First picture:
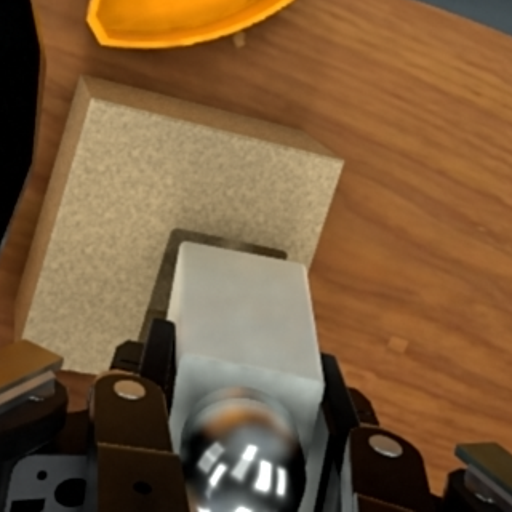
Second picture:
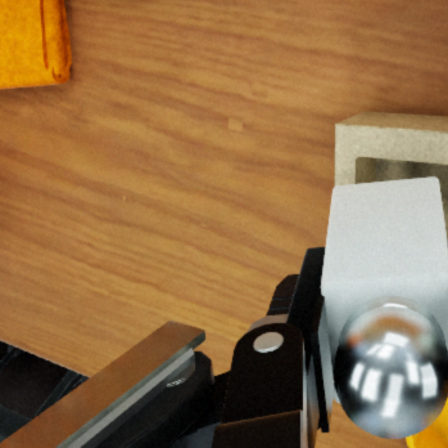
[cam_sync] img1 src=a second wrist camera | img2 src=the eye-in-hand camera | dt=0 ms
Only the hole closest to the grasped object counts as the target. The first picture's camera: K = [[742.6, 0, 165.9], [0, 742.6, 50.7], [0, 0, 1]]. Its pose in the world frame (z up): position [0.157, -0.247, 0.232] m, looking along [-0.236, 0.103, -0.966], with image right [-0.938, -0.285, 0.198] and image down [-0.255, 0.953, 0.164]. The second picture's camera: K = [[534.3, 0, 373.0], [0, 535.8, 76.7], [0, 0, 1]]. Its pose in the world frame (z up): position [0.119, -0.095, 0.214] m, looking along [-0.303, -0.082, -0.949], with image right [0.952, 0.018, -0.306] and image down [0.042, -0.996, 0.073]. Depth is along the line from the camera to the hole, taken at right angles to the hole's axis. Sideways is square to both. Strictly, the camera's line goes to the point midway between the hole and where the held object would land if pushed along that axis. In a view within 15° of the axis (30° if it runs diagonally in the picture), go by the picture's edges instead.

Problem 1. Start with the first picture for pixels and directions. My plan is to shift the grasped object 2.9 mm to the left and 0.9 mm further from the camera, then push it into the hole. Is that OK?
Not yet. Swing the grasped object's rear end 10.5° to the right and 12.7° further from the camera, pivoting on its leading end. Roll it 6.6° clockwise, as seen from its rear end. Then make that move, and guide it straight in.
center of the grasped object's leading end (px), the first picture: (232, 311)
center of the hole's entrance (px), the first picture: (213, 298)
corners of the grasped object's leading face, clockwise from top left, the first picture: (181, 239), (306, 263), (283, 384), (159, 359)
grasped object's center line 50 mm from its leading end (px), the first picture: (237, 408)
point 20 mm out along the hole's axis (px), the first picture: (232, 334)
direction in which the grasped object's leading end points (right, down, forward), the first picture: [0.07, -0.06, 1.00]
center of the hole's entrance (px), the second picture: (404, 212)
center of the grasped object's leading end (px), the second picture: (390, 231)
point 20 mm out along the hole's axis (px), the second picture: (388, 232)
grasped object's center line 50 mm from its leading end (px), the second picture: (391, 313)
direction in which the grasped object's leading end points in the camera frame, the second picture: [0.03, -0.11, 0.99]
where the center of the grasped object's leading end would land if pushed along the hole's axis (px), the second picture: (400, 219)
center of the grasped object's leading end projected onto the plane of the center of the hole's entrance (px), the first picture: (220, 290)
